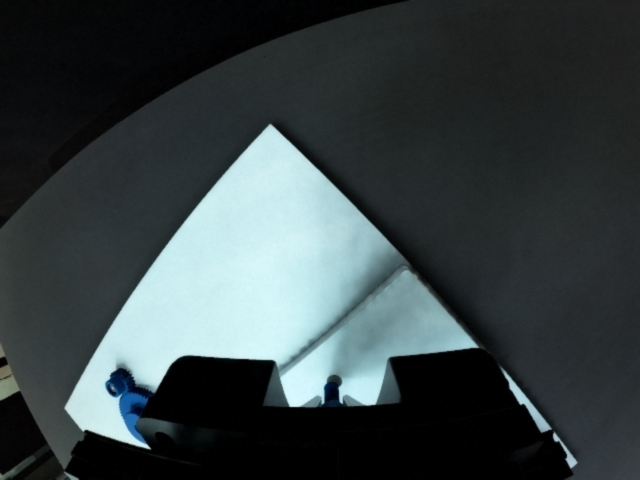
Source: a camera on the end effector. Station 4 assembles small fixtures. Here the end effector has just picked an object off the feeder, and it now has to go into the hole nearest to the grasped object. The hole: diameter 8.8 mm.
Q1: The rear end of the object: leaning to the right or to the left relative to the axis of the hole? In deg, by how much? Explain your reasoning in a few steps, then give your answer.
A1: Leading end at (331, 386)
10 mm back along its center line: (331, 397)
If it were straight, that would be at (329, 396)
The difference has a component of 2.5 px to the right
At about 1.82 px/mm, that's 2.5 / 1.82 = 1.4 mm
Its rear end leans asin(1.4 / 10) = 8° that way, so its leading end points to the left
=> right, 8°
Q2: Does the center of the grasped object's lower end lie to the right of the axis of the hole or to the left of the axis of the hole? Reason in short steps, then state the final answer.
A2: Leading end at (331, 386), hole at (334, 381)
Gap along the axis ≈ 3.5 mm
Pushed straight in, it lands at (331, 383)
Its miss has a component of 1.9 px to the left
Scale that way ≈ 1.71 px/mm
Offset = 1.9 / 1.71 = 1.1 mm
=> left
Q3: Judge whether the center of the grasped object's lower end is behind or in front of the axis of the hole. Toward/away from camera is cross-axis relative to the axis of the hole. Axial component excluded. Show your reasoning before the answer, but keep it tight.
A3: Leading end at (331, 386), hole at (334, 381)
Gap along the axis ≈ 3.5 mm
Pushed straight in, it lands at (331, 383)
Its miss has a component of 2.7 px away from the viewer
Scale that way ≈ 1.4 px/mm
Offset = 2.7 / 1.4 = 1.9 mm
=> behind
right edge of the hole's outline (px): (342, 382)
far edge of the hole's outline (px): (333, 387)
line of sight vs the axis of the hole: 32°
